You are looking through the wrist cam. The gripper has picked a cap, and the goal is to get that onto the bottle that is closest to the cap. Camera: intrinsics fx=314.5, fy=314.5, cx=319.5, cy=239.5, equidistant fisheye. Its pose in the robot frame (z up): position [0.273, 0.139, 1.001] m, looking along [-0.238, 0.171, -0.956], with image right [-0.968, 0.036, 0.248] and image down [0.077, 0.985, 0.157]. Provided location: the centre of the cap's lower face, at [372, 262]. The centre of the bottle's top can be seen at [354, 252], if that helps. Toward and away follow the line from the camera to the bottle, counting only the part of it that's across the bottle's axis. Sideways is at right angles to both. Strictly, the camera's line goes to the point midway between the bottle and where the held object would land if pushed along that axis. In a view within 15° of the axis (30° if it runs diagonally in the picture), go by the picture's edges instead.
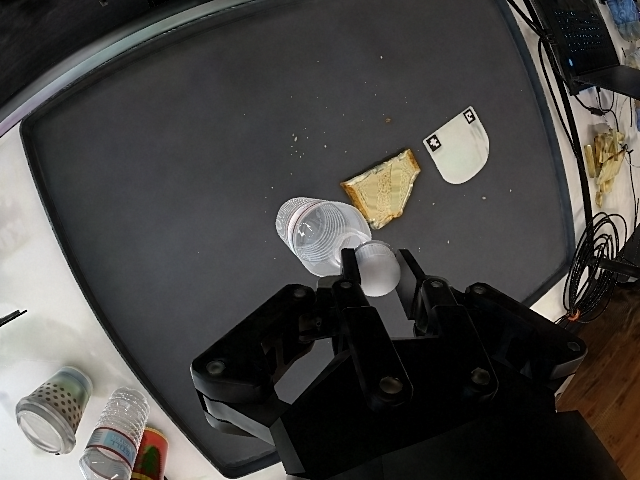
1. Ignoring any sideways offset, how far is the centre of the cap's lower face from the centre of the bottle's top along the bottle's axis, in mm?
28.8 mm
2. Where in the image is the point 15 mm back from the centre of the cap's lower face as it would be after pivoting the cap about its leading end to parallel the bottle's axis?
[384, 268]
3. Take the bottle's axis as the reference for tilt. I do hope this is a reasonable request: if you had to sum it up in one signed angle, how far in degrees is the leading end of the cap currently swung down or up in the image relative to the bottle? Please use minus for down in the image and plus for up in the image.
+18.4°
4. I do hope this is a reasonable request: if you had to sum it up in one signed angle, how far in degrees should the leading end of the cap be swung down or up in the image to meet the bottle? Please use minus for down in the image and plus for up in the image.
-18.4°
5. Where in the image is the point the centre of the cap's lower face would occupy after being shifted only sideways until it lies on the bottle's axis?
[372, 262]
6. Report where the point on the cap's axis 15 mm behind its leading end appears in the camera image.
[377, 275]
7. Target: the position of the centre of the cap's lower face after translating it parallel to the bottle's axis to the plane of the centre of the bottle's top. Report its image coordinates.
[354, 252]
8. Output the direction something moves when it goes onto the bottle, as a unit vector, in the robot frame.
[0.00, 0.00, -1.00]
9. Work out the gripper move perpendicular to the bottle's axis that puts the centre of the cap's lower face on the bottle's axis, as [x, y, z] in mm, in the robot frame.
[-0.2, -0.2, 0.0]
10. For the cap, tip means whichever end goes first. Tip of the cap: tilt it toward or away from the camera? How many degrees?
Toward, 5.6°
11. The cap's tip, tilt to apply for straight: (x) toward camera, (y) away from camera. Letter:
x
